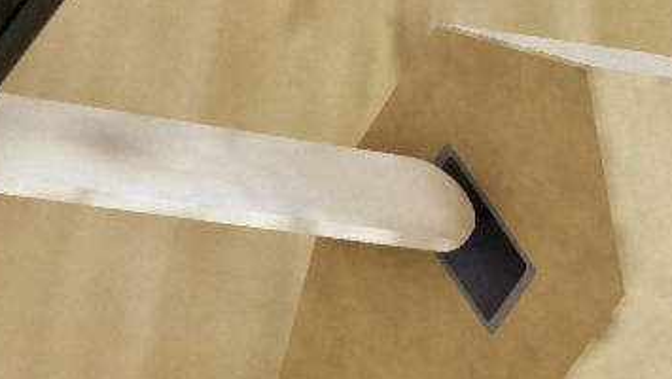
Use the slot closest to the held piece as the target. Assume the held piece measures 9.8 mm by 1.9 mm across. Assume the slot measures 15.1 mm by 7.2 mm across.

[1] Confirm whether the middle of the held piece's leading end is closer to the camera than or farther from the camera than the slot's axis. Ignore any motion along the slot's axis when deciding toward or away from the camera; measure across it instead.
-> closer
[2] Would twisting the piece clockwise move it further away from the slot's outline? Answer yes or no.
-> Yes
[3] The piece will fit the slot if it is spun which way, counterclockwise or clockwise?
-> counterclockwise
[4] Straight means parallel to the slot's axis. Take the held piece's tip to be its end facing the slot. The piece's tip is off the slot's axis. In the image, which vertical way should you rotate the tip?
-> Up
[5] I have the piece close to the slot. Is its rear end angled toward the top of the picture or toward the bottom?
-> Top
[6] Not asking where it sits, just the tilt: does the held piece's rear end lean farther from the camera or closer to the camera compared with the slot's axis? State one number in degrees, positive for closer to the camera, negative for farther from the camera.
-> -5
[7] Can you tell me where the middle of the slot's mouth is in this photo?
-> [469, 238]
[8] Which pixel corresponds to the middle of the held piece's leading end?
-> [467, 210]
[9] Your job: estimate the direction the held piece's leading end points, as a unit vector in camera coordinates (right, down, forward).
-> [0.77, 0.12, 0.62]
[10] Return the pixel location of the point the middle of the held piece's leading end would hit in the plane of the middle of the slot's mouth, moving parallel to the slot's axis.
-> [491, 212]
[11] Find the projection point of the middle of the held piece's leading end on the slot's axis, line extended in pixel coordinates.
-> [444, 236]
